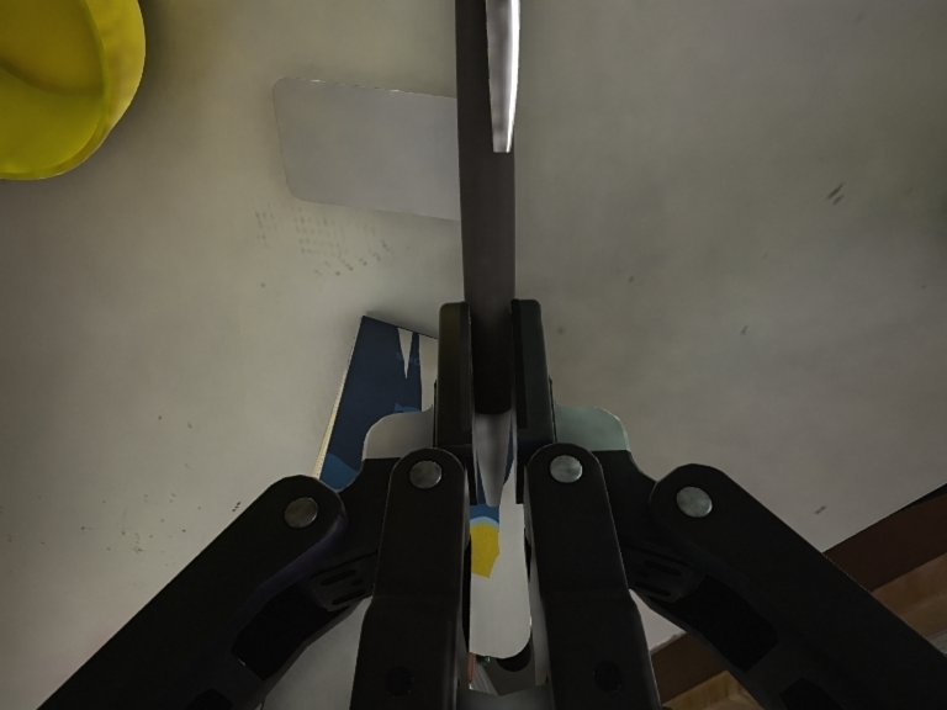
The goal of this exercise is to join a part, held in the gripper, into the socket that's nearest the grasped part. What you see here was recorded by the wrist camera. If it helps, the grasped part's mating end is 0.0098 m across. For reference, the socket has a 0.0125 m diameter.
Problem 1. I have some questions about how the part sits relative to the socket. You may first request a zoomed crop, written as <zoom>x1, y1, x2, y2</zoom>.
<zoom>240, 250, 700, 710</zoom>
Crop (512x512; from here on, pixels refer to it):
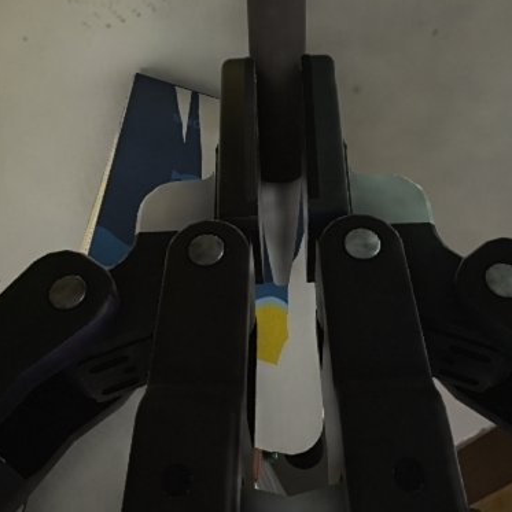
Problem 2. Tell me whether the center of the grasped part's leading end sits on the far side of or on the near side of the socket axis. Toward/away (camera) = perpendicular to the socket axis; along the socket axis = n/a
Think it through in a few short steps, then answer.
Leading end at (281, 283), socket at (303, 447)
Gap along the axis ≈ 89.3 mm
Pushed straight in, it lands at (279, 459)
Its miss has a component of 13.3 px to the near side
Scale that way ≈ 3.45 px/mm
Offset = 13.3 / 3.45 = 3.9 mm
Answer: near side
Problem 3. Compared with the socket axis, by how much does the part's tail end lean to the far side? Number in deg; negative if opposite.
+23
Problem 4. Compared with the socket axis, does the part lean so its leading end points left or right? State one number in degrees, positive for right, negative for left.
+3
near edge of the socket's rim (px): (302, 469)
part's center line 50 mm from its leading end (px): (275, 49)
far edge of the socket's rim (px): (303, 426)
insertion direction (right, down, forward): [0.02, 0.76, 0.65]
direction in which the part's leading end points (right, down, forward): [0.03, 0.95, 0.30]
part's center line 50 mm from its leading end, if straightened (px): (283, 99)
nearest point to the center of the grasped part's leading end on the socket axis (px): (314, 269)
